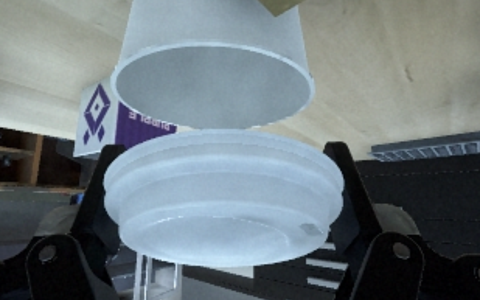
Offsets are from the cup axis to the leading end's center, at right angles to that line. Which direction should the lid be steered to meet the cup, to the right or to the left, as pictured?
It should be steered to the left.

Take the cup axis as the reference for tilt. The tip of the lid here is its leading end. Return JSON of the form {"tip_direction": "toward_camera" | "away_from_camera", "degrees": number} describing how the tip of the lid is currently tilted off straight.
{"tip_direction": "away_from_camera", "degrees": 24}
